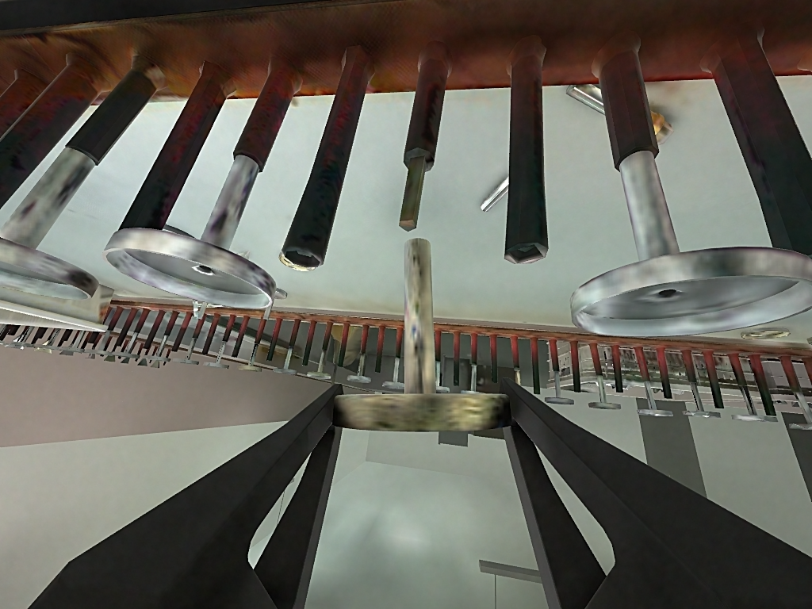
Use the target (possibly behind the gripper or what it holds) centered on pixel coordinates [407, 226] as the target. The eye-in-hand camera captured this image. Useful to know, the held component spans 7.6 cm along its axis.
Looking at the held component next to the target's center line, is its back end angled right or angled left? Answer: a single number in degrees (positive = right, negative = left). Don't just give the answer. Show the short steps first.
Leading end at (417,245)
50 mm back along its center line: (419,352)
If it were straight, that would be at (405,351)
The difference has a component of 13.6 px right
At about 2.45 px/mm, that's 13.6 / 2.45 = 5.6 mm
Its back end leans asin(5.6 / 50) = 6° that way, so its leading end points left
Answer: 6

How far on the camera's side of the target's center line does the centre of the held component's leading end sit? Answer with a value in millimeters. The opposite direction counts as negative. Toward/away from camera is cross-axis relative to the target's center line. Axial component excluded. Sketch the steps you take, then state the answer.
Leading end at (417,245), target at (407,226)
Gap along the axis ≈ 6.7 mm
Pushed straight on, it lands at (418,233)
Its miss has a component of 5.7 px away from the camera
Scale that way ≈ 1.28 px/mm
Offset = 5.7 / 1.28 = 4.5 mm
Answer: -4.5

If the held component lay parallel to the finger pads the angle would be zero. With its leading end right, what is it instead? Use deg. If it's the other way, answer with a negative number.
0

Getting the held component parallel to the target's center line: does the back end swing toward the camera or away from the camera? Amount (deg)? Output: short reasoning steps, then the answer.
Leading end at (417,245)
50 mm back along its center line: (419,352)
If it were straight, that would be at (405,351)
The difference has a component of 0.3 px away from the camera
At about 0.46 px/mm, that's 0.3 / 0.46 = 0.7 mm
Its back end leans asin(0.7 / 50) = 1° that way, so its leading end points toward the camera
Answer: 1° toward

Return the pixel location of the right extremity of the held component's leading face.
(430,245)

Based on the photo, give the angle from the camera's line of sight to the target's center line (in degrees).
54
